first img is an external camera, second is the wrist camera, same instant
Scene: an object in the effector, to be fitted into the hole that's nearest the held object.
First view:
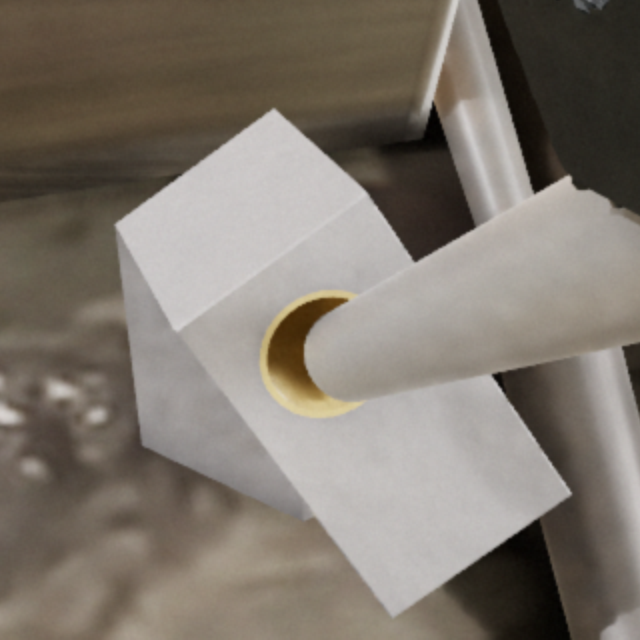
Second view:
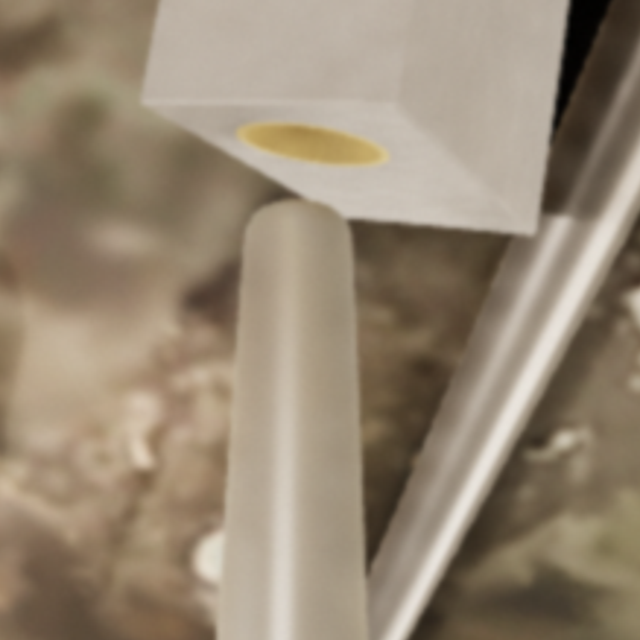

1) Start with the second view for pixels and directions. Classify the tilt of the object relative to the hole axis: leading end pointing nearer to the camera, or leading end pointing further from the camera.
further
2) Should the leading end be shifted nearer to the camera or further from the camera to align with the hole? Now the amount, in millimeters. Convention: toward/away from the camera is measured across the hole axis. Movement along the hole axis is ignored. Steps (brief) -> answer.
The second view: leading end at (298, 227), hole at (312, 145)
The first view: leading end at (346, 356), hole at (326, 354)
Let g be the gap along the axis, d the offset away from the second view's camera, and s the offset to the right in the second view
s ≈ -0.1 mm
In the second view it looks 8.4 mm out along the axis: 0.97 g + 0.25 d = 8.4
In the first view it looks 1.5 mm out along the axis: 0.45 g + 0.78 d + 0.43 s = 1.5
Solving: g = 9.6 mm, d = -3.5 mm
Answer: 3.5 mm further
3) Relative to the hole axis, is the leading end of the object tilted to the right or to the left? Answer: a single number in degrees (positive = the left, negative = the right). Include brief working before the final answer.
Leading end at (298, 227)
30 mm back along its center line: (294, 498)
If it were straight, that would be at (249, 522)
The difference has a component of 38.0 px to the right
At about 10.68 px/mm, that's 38.0 / 10.68 = 3.6 mm
Its tail end leans asin(3.6 / 30) = 7° that way, so its leading end points to the left
Answer: 7
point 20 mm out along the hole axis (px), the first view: (378, 422)
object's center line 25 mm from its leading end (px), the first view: (430, 324)
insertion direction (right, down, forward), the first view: [-0.13, -0.32, 0.94]
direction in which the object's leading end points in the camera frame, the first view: [-0.16, 0.17, 0.97]
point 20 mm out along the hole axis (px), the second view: (281, 332)
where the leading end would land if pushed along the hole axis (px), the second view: (313, 136)
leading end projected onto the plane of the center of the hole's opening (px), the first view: (322, 326)
